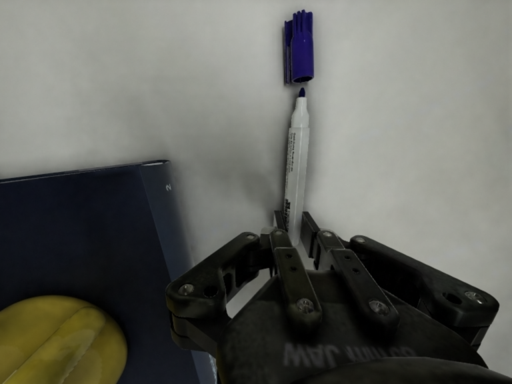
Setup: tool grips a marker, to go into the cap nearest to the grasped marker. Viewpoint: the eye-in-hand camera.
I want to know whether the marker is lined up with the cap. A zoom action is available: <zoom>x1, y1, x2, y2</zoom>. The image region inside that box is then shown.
<zoom>250, 40, 350, 140</zoom>
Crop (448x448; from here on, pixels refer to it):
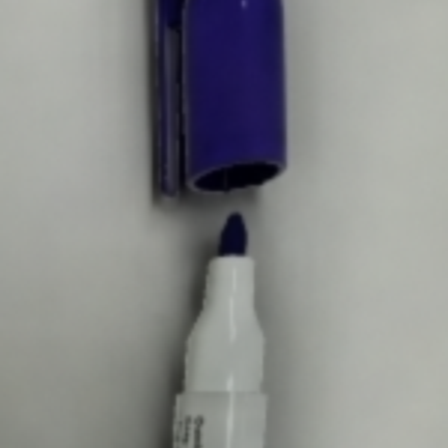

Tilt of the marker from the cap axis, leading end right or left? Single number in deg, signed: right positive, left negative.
6.2

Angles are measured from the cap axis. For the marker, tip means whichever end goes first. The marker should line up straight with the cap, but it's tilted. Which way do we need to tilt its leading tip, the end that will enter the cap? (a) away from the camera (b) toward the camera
b

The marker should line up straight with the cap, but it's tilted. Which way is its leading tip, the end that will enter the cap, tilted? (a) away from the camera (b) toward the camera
a

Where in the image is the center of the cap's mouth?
(236,177)

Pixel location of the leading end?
(235,212)

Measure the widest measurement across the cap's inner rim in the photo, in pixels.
86 px

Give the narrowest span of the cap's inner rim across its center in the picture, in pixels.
25 px

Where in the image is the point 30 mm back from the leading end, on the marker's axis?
(220,405)

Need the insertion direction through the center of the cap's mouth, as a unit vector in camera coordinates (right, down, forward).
[-0.09, -0.97, -0.24]

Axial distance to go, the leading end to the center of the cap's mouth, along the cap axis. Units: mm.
5.0 mm

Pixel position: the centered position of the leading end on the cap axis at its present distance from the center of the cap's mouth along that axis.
(237,211)

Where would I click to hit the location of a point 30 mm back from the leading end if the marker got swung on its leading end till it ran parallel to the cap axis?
(240,406)

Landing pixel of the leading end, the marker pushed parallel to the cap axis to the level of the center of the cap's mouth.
(234,177)

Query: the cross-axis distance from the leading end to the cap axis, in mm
0.4 mm
